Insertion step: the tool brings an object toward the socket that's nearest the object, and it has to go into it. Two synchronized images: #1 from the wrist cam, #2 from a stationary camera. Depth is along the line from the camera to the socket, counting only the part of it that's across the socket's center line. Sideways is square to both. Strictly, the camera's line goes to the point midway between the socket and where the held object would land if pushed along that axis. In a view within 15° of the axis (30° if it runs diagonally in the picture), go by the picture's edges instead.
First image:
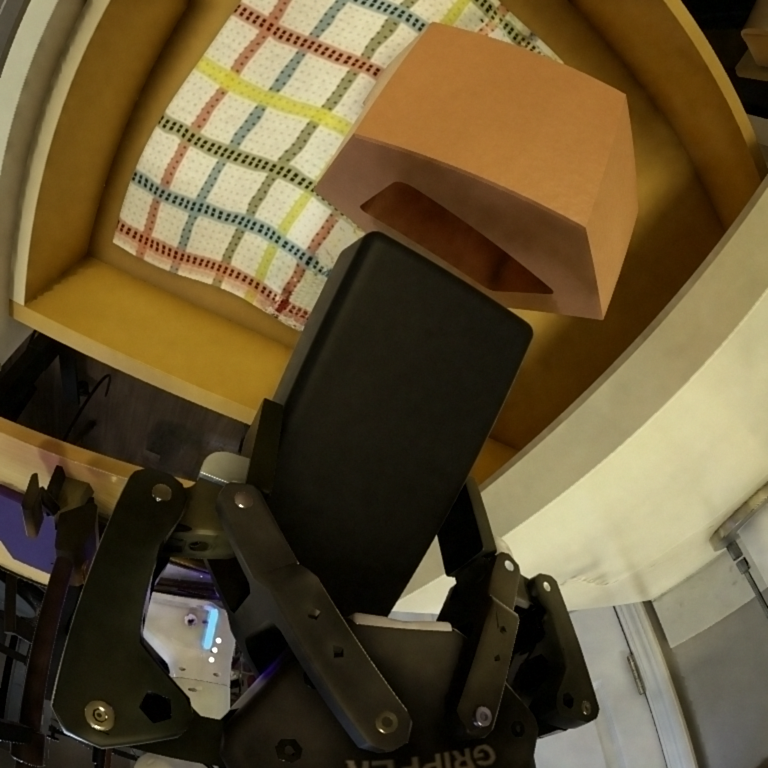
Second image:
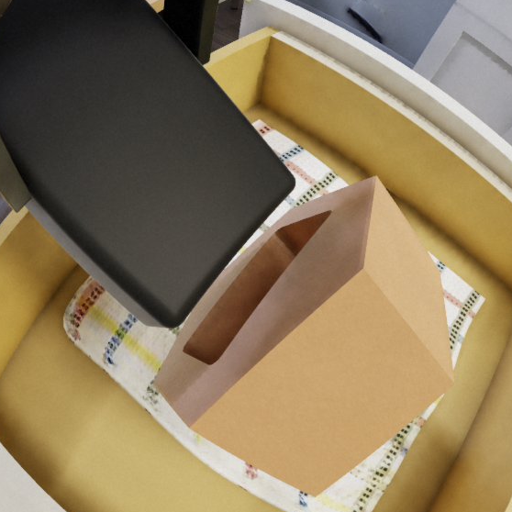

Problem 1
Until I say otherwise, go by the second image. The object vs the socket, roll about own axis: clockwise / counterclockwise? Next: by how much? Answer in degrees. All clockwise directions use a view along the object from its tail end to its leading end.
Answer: counterclockwise, 2.9°

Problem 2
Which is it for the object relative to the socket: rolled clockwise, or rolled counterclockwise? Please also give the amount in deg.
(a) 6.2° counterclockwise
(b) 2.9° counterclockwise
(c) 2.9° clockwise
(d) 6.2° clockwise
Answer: b

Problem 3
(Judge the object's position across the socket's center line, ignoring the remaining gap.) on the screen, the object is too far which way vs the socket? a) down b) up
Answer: a

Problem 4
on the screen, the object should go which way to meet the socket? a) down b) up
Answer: b
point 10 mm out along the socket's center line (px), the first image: (445, 267)
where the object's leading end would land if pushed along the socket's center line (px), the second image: (247, 283)
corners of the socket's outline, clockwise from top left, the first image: (356, 207), (399, 178), (558, 294), (489, 291)

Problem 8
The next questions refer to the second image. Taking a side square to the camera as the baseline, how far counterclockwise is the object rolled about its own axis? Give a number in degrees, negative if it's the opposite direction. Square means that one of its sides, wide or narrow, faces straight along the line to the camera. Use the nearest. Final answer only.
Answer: 21.5
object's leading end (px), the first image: (439, 282)
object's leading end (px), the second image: (220, 257)
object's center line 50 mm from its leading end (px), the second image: (134, 166)
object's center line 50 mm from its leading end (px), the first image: (385, 397)

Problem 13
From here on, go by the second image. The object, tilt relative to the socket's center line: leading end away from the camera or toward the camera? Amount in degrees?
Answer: away, 1.1°

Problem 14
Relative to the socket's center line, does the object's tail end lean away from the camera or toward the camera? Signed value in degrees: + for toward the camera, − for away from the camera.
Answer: 1.1
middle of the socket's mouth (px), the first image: (455, 246)
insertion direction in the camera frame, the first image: [0.43, -0.90, -0.06]
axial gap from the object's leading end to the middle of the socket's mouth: 16 mm
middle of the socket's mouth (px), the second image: (251, 281)
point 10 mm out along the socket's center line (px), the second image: (234, 264)

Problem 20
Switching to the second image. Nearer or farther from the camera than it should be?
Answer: farther
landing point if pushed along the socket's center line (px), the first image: (455, 248)

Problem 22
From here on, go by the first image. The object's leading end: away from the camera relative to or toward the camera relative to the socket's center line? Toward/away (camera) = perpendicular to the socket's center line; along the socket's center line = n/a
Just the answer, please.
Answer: away

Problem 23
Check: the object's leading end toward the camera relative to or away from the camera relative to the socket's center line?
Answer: away

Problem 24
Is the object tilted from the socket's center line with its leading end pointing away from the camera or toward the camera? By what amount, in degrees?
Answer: away, 0.9°

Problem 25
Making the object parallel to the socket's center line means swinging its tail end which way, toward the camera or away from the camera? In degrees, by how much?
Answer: away, 0.9°
